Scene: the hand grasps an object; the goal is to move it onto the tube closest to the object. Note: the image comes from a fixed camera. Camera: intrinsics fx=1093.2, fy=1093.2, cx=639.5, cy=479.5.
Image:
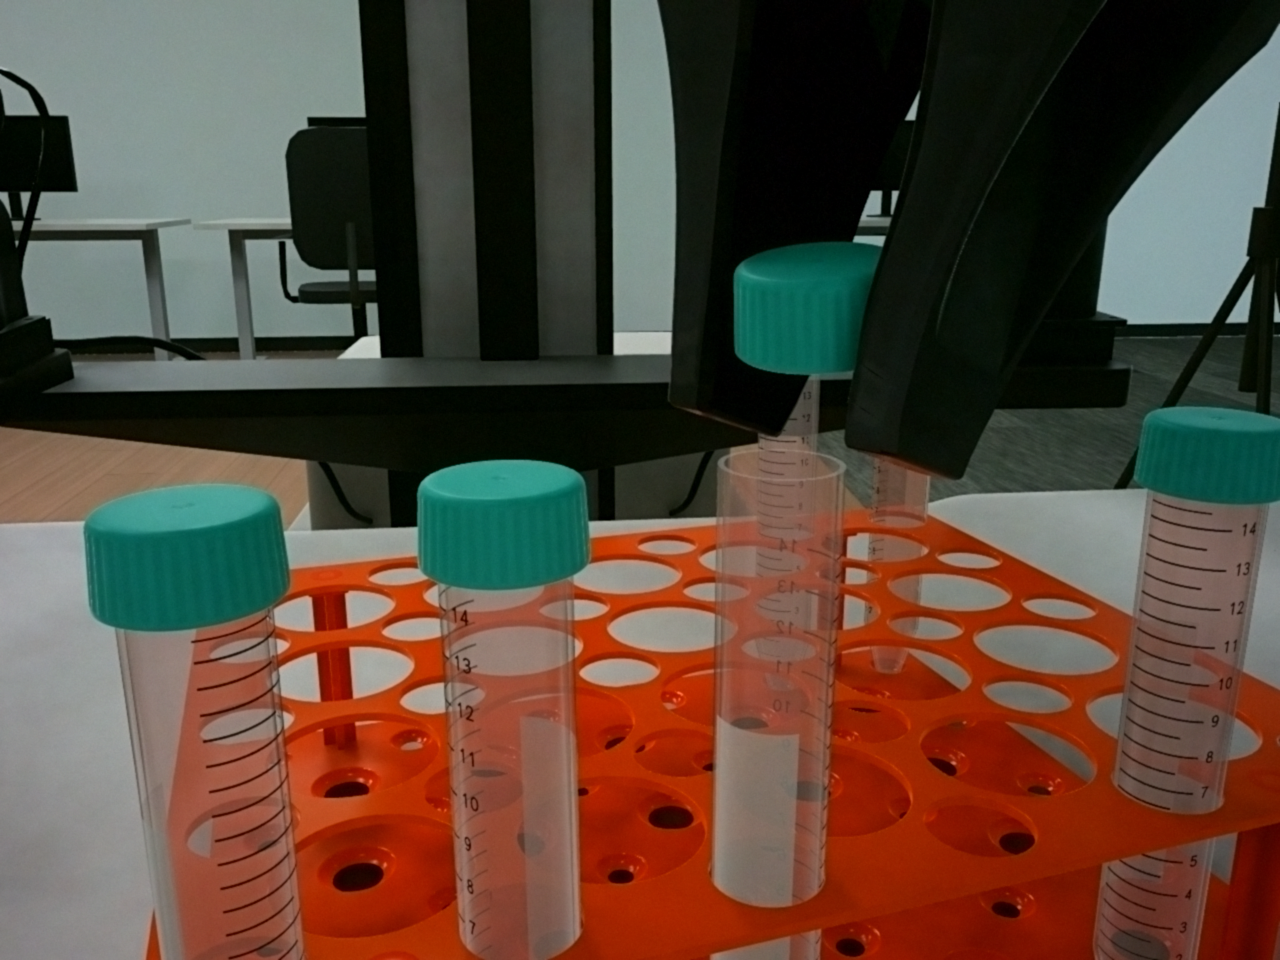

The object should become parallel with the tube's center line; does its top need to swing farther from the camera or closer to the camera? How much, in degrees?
farther, 11°
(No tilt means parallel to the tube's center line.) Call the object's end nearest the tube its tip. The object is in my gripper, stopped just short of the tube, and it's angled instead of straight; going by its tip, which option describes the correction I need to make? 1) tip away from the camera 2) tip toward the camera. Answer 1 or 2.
2
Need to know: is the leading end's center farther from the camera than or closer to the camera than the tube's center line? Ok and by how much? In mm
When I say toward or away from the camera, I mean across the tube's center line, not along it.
closer, 3.9 mm
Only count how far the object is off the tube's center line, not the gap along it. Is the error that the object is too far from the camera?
No
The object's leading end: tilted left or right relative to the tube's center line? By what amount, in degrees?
right, 4°
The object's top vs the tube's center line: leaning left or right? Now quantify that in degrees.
left, 4°
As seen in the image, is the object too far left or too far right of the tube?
Too far right
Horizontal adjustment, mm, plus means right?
-4.4 mm
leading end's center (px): (820, 345)
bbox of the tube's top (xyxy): [718, 449, 845, 480]
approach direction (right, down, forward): [0.00, 0.96, 0.26]
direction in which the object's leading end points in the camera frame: [0.10, 0.90, 0.42]
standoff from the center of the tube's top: 16.3 mm
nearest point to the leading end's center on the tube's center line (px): (785, 340)
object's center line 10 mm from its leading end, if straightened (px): (824, 263)
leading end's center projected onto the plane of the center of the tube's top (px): (815, 472)
